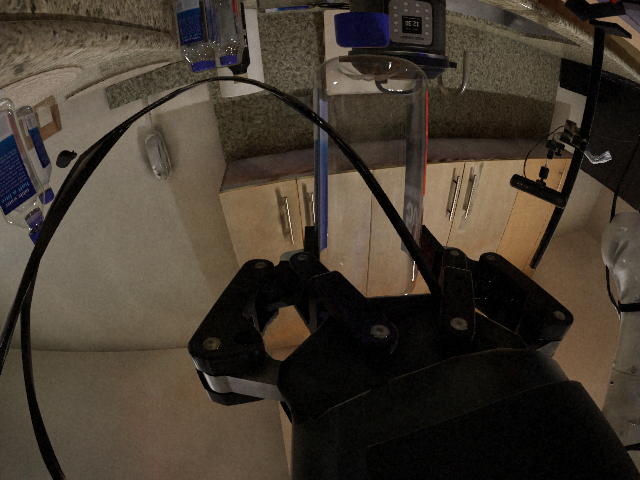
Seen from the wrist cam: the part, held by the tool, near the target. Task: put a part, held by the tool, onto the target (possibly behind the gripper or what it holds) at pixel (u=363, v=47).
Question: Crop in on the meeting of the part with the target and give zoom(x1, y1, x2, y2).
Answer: zoom(250, 10, 480, 240)
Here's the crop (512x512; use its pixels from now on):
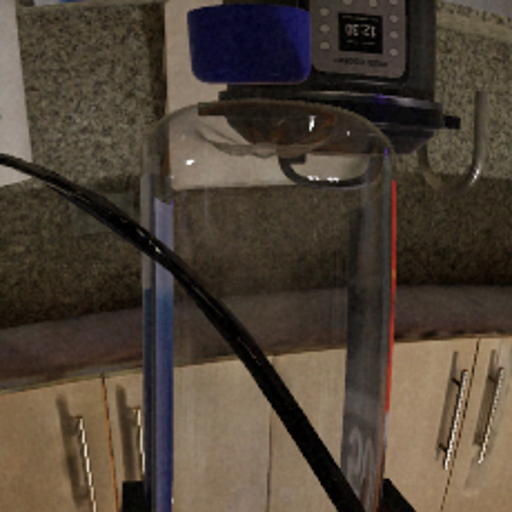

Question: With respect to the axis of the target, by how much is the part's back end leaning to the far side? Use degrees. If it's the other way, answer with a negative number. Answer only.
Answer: -20

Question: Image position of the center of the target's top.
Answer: (251, 83)

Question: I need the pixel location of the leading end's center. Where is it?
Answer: (264, 126)

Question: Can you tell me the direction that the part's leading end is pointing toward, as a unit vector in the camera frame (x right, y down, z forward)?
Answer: [-0.01, -0.95, -0.32]

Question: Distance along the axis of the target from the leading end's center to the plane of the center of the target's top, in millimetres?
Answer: 11.6 mm

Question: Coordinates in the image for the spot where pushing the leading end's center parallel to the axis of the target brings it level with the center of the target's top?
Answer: (263, 83)
